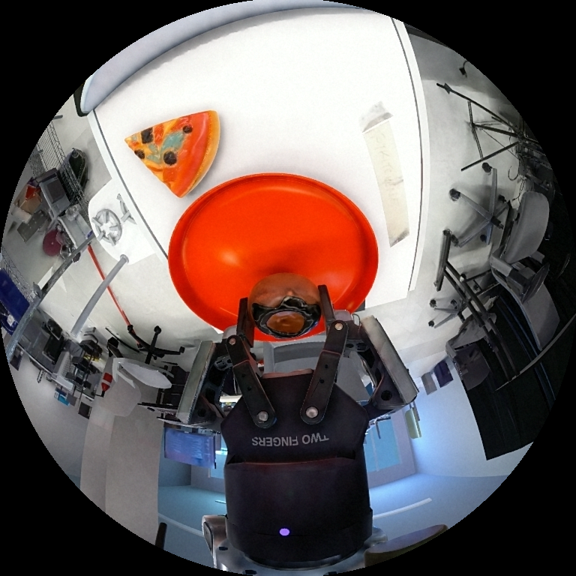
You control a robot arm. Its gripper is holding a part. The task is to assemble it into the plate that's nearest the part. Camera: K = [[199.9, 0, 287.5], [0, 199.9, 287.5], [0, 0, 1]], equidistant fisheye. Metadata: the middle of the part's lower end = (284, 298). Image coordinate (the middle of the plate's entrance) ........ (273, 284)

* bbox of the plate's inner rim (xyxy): [170, 175, 376, 340]
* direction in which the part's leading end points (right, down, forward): [-0.06, -0.69, 0.72]
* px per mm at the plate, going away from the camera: 0.9
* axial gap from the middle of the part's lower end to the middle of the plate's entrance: 7.9 mm
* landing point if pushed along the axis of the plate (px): (284, 291)
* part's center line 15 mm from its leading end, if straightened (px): (285, 311)
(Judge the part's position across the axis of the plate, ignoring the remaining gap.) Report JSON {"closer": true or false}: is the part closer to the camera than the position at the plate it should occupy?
{"closer": false}
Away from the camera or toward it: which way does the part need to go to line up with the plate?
toward
